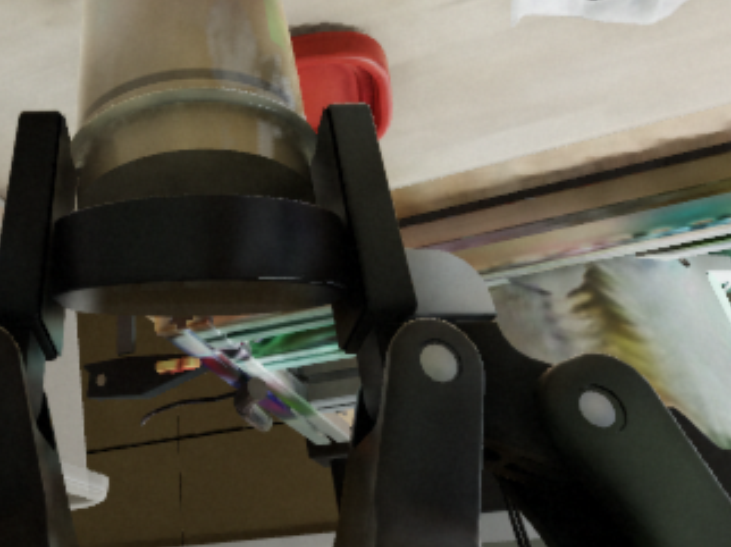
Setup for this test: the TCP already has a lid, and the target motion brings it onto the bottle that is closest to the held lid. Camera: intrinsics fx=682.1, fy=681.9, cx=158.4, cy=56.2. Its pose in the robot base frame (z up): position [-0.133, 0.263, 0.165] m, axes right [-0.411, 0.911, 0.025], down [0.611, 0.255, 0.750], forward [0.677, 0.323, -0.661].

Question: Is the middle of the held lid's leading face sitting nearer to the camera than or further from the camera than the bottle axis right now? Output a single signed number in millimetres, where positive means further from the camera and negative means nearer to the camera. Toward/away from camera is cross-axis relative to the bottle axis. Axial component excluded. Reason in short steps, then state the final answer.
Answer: Leading end at (195, 231), bottle at (195, 215)
Gap along the axis ≈ 7.4 mm
Pushed straight on, it lands at (192, 193)
Its miss has a component of 21.8 px nearer to the camera
Scale that way ≈ 2.7 px/mm
Offset = 21.8 / 2.7 = 8.1 mm
Answer: -8.1

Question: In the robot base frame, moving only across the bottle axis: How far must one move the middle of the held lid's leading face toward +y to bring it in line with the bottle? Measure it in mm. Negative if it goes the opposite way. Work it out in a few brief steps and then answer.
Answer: Move to the right ≈ 0.3 mm, along [-0.48, 0.88, 0.00]
Move further from the camera ≈ 8.1 mm, along [0.88, 0.48, 0.00]
y: 0.3 × 0.88 + 8.1 × 0.48 = 4.2 mm
Answer: +4.2

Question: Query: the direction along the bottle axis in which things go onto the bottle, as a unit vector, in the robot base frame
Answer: [0.00, 0.00, -1.00]

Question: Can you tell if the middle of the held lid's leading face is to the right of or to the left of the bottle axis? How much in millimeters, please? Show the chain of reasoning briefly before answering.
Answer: Leading end at (195, 231), bottle at (195, 215)
Gap along the axis ≈ 7.4 mm
Pushed straight on, it lands at (192, 193)
Its miss has a component of 1.4 px to the left
Scale that way ≈ 5.43 px/mm
Offset = 1.4 / 5.43 = 0.3 mm
Answer: Left, 0.3 mm

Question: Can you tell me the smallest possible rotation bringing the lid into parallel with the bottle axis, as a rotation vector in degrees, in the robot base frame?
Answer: [6, -14, 0]

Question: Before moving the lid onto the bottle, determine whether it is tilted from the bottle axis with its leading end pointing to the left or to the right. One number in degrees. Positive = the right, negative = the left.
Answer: +2

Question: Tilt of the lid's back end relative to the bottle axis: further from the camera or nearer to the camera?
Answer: Further

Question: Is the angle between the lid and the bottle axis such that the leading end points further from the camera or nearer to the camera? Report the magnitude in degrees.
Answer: Nearer, 15 degrees

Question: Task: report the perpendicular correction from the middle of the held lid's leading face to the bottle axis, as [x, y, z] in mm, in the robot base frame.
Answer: [7.0, 4.1, 0.0]

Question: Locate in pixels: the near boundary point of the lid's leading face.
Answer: (191, 193)

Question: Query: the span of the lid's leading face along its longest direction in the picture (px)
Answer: 293 px

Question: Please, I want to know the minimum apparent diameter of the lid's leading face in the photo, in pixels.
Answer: 64 px

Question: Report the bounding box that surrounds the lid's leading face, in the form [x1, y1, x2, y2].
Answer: [49, 193, 342, 257]

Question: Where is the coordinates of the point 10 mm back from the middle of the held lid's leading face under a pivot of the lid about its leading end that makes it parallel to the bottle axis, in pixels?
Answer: (198, 288)
